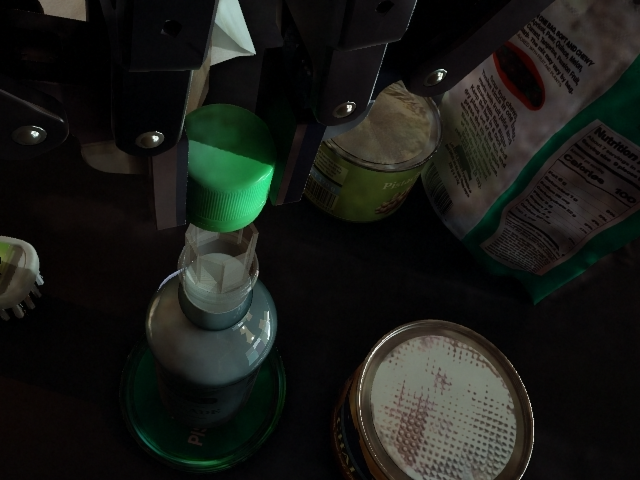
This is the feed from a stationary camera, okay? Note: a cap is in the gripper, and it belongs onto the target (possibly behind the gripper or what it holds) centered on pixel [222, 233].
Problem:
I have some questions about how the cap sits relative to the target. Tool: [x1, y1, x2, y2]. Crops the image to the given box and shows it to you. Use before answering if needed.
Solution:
[100, 110, 320, 330]
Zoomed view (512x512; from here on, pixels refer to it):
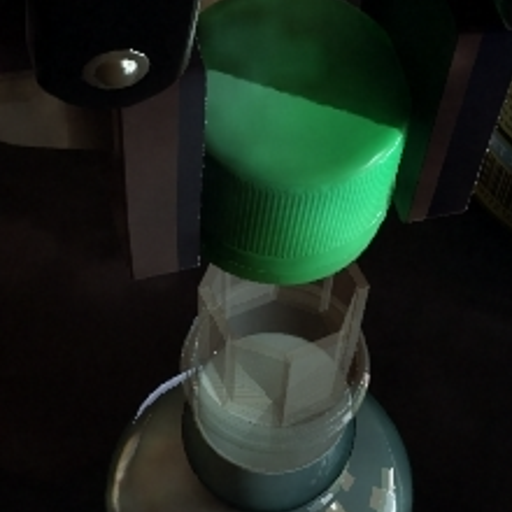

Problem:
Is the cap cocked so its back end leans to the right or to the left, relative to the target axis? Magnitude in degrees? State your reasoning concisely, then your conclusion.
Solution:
Leading end at (277, 189)
20 mm back along its center line: (290, 93)
If it were straight, that would be at (287, 80)
The difference has a component of 4.5 px to the right
At about 9.91 px/mm, that's 4.5 / 9.91 = 0.5 mm
Its back end leans asin(0.5 / 20) = 1° that way, so its leading end points to the left
Answer: right, 1°

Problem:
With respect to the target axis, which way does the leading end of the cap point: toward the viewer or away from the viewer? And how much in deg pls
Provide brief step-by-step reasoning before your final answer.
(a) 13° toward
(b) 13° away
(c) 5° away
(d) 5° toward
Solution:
If it were straight, the cap would be seen about 34° from end-on
It's seen about 29° from end-on
Its back end leans 34 - 29 = 5° toward the viewer, so its leading end points away from the viewer
Answer: c

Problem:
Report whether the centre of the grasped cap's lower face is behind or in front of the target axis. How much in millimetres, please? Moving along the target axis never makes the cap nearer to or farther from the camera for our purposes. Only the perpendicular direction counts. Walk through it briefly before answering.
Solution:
Leading end at (277, 189), target at (285, 287)
Gap along the axis ≈ 12.5 mm
Pushed straight on, it lands at (272, 246)
Its miss has a component of 40.1 px away from the viewer
Scale that way ≈ 6.96 px/mm
Offset = 40.1 / 6.96 = 5.8 mm
Answer: behind, 5.8 mm
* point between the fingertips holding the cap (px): (278, 173)
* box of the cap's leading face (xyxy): [168, 98, 384, 285]
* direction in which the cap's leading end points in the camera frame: [-0.22, 0.41, 0.88]
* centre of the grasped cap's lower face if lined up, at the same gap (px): (291, 232)
